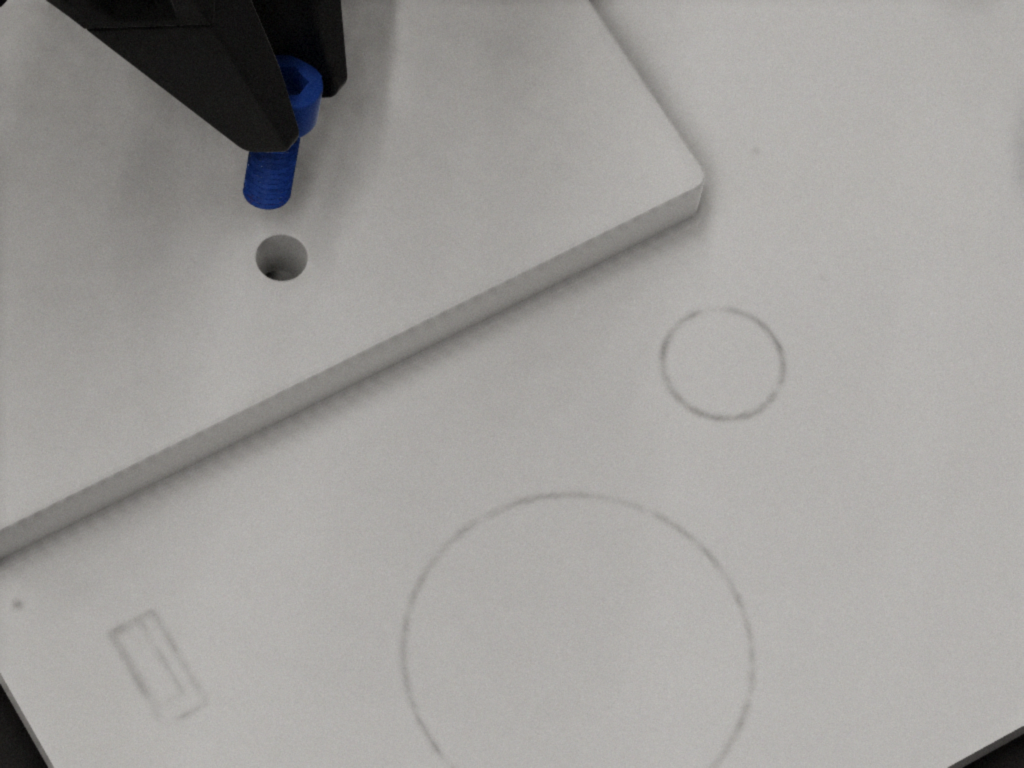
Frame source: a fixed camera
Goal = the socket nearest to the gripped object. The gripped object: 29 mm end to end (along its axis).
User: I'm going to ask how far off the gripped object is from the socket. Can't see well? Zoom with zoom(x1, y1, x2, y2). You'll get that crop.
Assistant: zoom(150, 110, 330, 290)
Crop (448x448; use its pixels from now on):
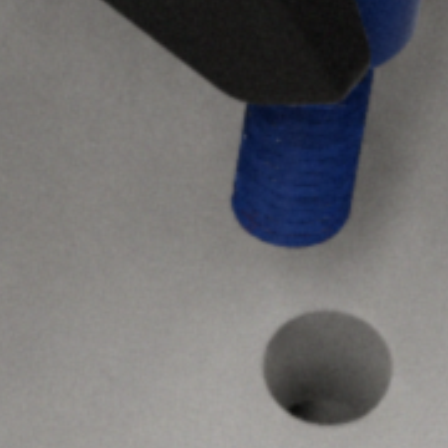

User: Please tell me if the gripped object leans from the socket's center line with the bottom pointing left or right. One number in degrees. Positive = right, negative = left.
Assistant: -4

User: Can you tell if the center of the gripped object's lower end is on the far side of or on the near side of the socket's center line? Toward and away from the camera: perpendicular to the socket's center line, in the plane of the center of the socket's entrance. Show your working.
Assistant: Bottom at (290, 208), socket at (327, 366)
Gap along the axis ≈ 9.9 mm
Pushed straight in, it lands at (285, 274)
Its miss has a component of 89.4 px to the far side
Scale that way ≈ 12.5 px/mm
Offset = 89.4 / 12.5 = 7.2 mm
Answer: Far side

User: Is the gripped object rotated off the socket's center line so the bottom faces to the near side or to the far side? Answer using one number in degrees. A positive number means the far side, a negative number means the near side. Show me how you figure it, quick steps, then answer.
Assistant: Bottom at (290, 208)
10 mm back along its center line: (306, 111)
If it were straight, that would be at (294, 141)
The difference has a component of 32.6 px to the far side
At about 12.65 px/mm, that's 32.6 / 12.65 = 2.6 mm
Its upper end leans asin(2.6 / 10) = 15° that way, so its bottom points to the near side
Answer: -15

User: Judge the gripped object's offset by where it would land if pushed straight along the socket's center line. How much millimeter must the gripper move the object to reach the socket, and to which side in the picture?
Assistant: 3.4 mm to the right

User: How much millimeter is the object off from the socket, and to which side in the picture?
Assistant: 3.4 mm to the left

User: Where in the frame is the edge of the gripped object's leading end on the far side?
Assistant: (292, 165)

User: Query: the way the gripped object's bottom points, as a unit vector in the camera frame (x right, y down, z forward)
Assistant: [-0.16, 0.64, 0.75]

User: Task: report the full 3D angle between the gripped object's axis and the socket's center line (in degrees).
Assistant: 15
